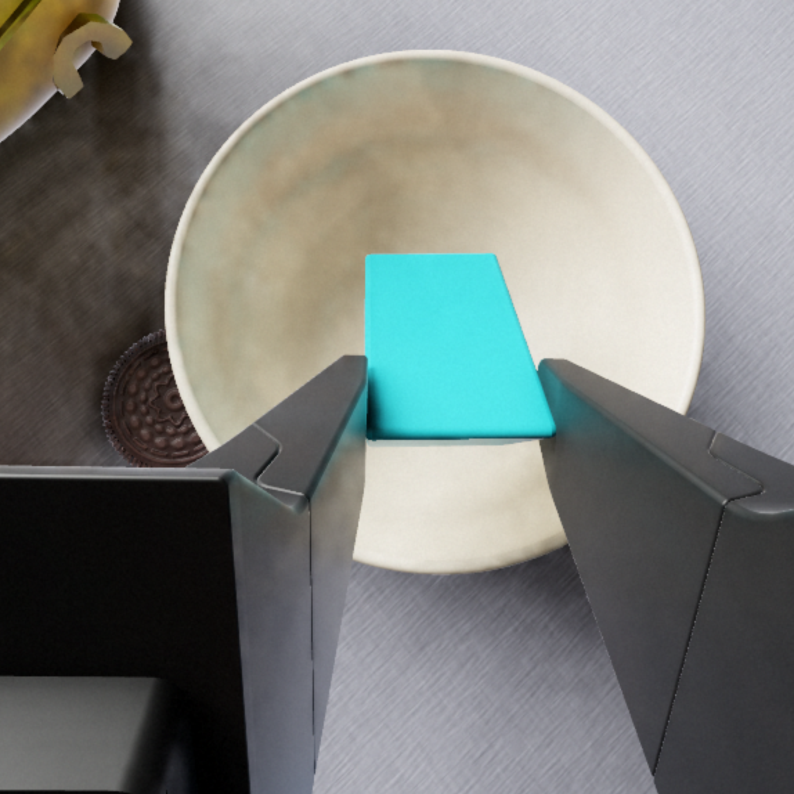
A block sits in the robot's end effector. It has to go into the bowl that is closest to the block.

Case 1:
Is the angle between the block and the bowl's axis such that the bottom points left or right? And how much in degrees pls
Right, 0.1°
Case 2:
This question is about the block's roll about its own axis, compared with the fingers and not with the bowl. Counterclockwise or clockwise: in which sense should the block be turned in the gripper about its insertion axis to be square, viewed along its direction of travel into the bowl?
Clockwise
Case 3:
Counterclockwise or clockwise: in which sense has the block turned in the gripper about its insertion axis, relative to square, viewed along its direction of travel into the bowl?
Counterclockwise
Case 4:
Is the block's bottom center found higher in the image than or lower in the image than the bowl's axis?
Lower
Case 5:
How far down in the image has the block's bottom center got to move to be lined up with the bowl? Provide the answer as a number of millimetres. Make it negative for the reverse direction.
-13.8
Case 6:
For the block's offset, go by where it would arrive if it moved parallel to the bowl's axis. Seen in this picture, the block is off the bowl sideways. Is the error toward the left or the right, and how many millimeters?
Toward the left, 1.2 mm
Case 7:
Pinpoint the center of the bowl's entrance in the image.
(437, 288)
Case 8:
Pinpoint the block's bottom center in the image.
(433, 348)
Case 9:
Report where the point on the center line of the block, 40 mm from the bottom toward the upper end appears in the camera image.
(455, 299)
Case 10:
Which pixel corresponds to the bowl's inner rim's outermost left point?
(175, 286)
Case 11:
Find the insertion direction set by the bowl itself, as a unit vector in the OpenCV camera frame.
[-0.02, 0.22, 0.97]
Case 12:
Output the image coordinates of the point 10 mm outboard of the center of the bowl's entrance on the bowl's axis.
(441, 275)
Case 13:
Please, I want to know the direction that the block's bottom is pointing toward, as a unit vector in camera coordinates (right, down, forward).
[-0.02, 0.23, 0.97]
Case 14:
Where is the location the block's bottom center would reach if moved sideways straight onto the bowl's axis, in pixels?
(438, 285)
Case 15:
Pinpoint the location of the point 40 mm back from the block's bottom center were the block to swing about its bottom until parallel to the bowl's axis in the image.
(456, 300)
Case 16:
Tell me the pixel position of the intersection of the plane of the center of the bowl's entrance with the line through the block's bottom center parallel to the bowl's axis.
(432, 350)
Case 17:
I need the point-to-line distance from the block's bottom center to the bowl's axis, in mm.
13.8 mm
